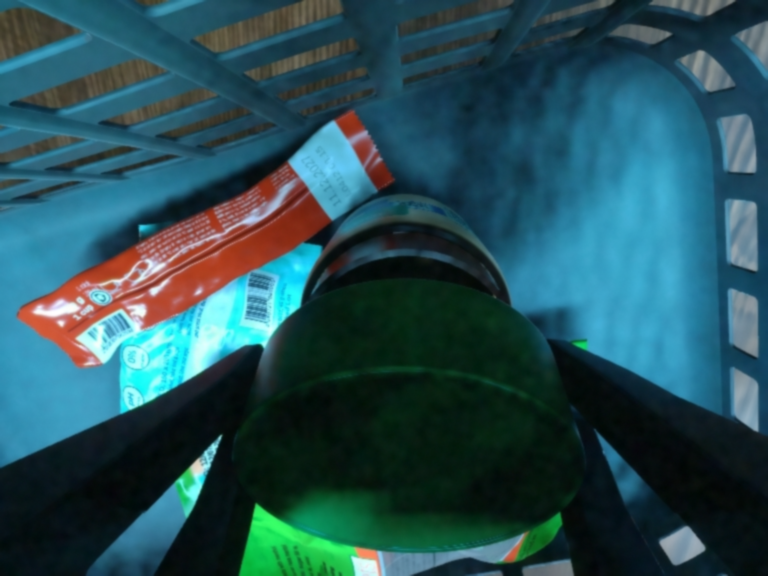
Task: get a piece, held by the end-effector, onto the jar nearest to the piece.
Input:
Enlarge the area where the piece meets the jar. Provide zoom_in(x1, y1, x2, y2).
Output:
zoom_in(160, 106, 630, 576)
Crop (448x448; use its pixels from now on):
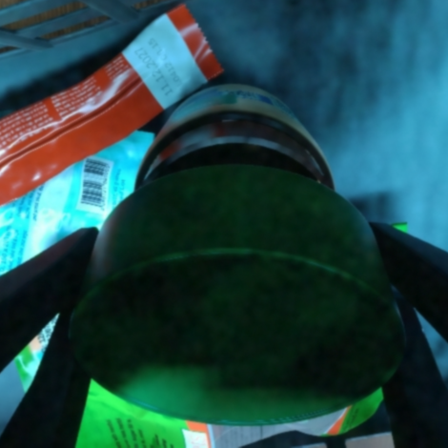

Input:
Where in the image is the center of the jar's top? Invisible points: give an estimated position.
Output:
(234, 242)

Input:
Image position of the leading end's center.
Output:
(234, 274)

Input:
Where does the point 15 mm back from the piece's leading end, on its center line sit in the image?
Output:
(233, 332)

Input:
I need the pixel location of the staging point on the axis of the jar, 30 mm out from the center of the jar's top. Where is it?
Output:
(236, 314)

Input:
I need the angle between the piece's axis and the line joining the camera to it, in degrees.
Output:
52.0

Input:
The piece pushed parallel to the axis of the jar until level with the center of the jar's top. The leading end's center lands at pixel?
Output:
(233, 244)

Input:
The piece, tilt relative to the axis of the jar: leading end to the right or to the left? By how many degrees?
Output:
1.0° right

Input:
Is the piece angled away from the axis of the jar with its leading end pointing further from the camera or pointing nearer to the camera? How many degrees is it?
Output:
19.3° nearer

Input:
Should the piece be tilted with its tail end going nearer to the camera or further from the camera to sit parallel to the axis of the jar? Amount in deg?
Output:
19.3° nearer
